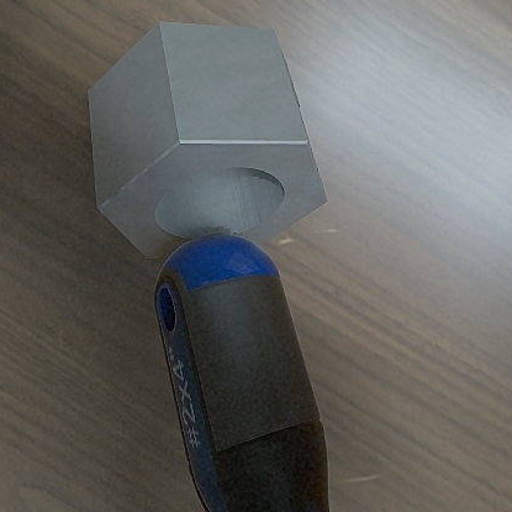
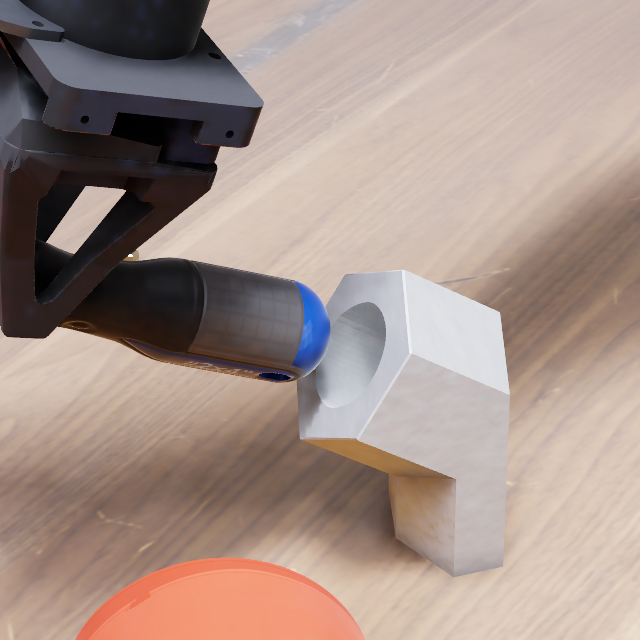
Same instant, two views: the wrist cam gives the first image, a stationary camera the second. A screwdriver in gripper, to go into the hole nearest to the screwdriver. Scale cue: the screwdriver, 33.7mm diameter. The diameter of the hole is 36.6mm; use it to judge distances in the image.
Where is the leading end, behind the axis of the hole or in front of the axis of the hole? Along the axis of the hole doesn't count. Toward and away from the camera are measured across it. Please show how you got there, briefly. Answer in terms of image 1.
Image 1: leading end at (205, 240), hole at (220, 205)
Image 2: leading end at (321, 338), hole at (350, 354)
Let g be the gap along the axis, d the offset away from image 1's camera, and s the offset to the right in image 1
s ≈ -5.9 mm
In image 1 it looks 8.4 mm out along the axis: 0.86 g + 0.51 d + 0.01 s = 8.4
In image 2 it looks -1.3 mm across the axis (down is positive): 0.88 d + 0.48 s = -1.3
Solving: g = 8.8 mm, d = 1.7 mm
Answer: Behind
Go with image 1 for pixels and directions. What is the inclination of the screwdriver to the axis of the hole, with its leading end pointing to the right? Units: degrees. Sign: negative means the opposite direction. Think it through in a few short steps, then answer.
Leading end at (205, 240)
50 mm back along its center line: (252, 431)
If it were straight, that would be at (239, 429)
The difference has a component of 12.4 px to the right
At about 4.26 px/mm, that's 12.4 / 4.26 = 2.9 mm
Its rear end leans asin(2.9 / 50) = 3° that way, so its leading end points to the left
Answer: -3
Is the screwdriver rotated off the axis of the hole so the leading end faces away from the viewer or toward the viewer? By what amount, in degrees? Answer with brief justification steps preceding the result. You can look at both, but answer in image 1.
If it were straight, the screwdriver would be seen about 62° from end-on
It's seen about 72° from end-on
Its rear end leans 72 - 62 = 10° away from the viewer, so its leading end points toward the viewer
Answer: Toward, 10°
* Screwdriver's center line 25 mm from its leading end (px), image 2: (254, 325)
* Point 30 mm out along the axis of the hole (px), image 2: (276, 324)
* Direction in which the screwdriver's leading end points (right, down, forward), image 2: [0.86, 0.17, 0.48]
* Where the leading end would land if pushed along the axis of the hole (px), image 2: (342, 347)
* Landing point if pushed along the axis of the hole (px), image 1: (200, 213)
